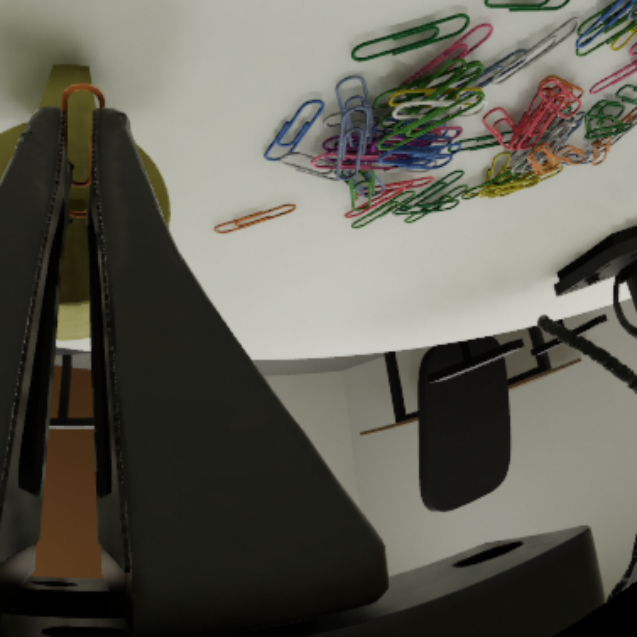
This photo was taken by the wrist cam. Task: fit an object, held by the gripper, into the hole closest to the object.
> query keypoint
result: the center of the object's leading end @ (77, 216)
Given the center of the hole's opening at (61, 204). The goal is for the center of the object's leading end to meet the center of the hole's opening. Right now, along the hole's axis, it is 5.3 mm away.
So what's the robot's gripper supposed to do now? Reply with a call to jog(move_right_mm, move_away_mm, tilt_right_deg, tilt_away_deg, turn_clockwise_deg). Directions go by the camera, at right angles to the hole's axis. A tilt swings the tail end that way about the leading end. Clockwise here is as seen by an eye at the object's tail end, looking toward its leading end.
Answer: jog(-3.1, 5.1, -1, -18, -2)
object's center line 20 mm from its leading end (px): (79, 138)
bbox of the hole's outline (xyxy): [35, 196, 86, 211]
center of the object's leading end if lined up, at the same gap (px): (60, 192)
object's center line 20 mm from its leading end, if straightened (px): (78, 166)
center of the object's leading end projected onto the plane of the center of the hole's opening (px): (77, 227)
